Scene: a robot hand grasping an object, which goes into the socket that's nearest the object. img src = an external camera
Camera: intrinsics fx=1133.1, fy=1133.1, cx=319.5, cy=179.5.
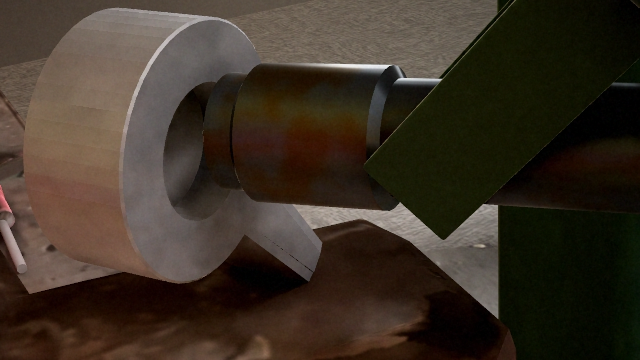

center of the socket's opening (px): (204, 151)
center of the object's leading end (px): (224, 130)
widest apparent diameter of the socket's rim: 141 px
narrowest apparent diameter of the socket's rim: 77 px
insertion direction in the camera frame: [-0.88, -0.15, 0.45]
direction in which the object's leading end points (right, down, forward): [-0.92, -0.06, 0.39]
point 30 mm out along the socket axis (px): (311, 169)
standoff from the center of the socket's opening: 2.8 mm
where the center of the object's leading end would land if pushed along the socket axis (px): (214, 129)
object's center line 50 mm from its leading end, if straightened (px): (409, 159)
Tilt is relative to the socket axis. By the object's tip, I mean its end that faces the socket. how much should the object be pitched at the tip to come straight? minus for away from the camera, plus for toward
-4°
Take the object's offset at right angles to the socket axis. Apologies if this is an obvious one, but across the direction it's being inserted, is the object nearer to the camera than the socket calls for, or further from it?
further
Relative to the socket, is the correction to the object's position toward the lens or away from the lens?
Toward the lens
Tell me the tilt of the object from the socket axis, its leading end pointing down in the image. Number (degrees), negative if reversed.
+6
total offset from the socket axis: 6.6 mm
